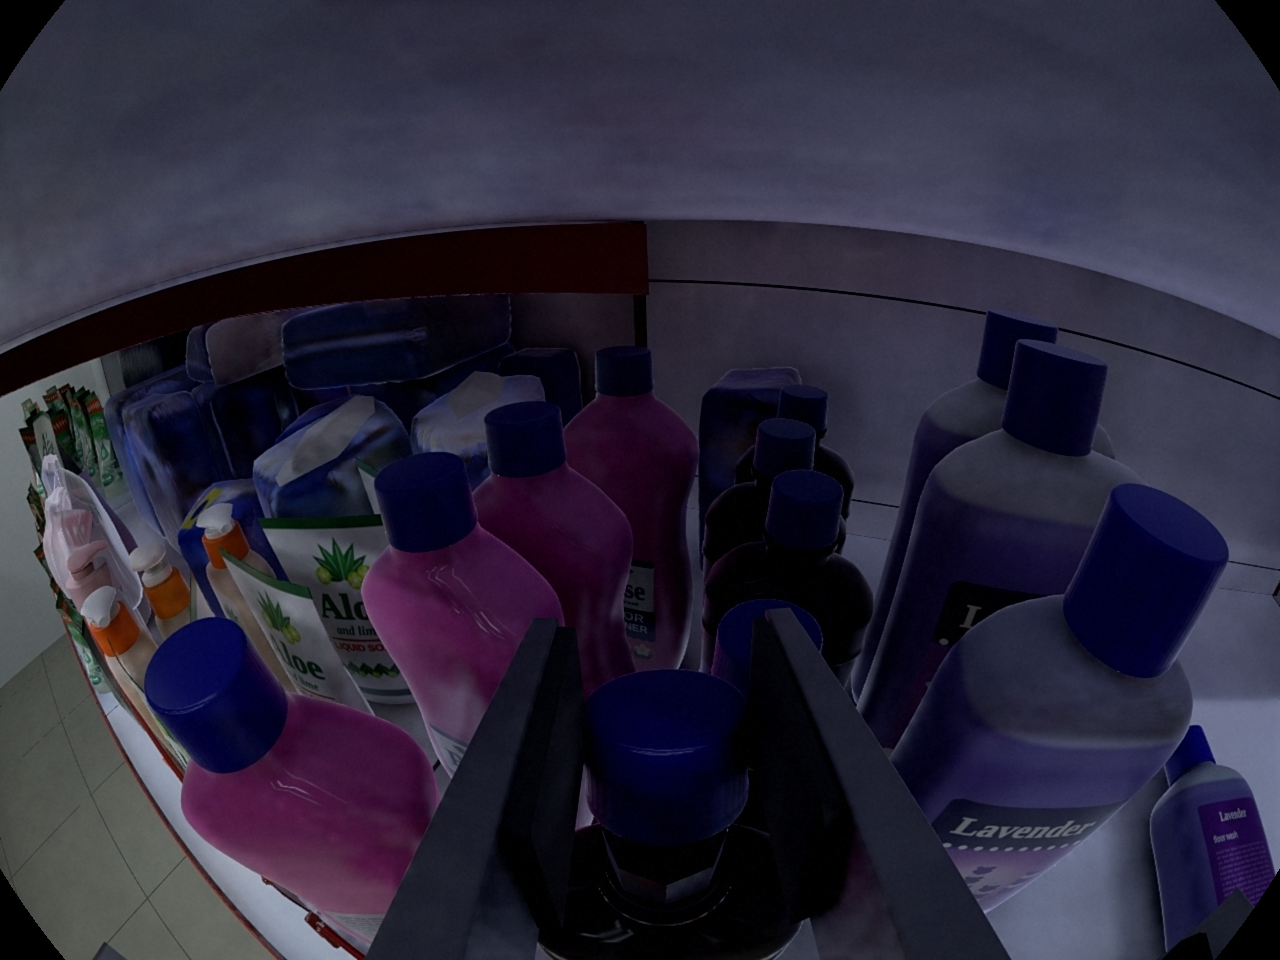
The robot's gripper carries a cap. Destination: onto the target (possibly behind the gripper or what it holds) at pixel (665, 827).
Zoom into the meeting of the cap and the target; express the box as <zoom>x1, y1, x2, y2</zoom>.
<zoom>530, 660, 830, 960</zoom>
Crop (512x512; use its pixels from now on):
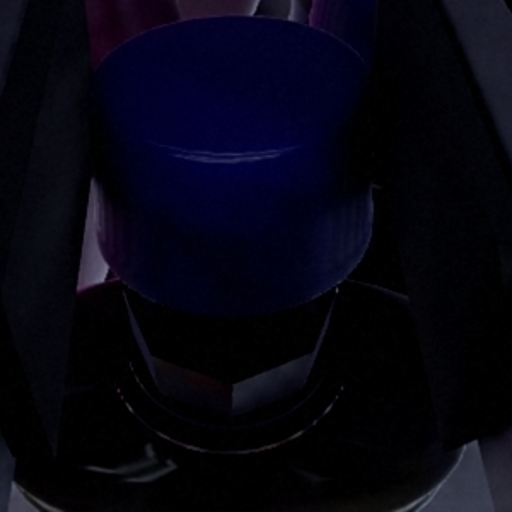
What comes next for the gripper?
Tilt the cap's top 21° closer to the camera, pivoting on its lower end. Shift the cap 4.2 mm closer to the camera. Then push it straight on.
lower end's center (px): [233, 223]
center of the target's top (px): [231, 286]
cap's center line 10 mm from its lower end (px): [232, 149]
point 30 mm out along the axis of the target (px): [233, 142]
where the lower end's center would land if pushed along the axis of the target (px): [233, 253]
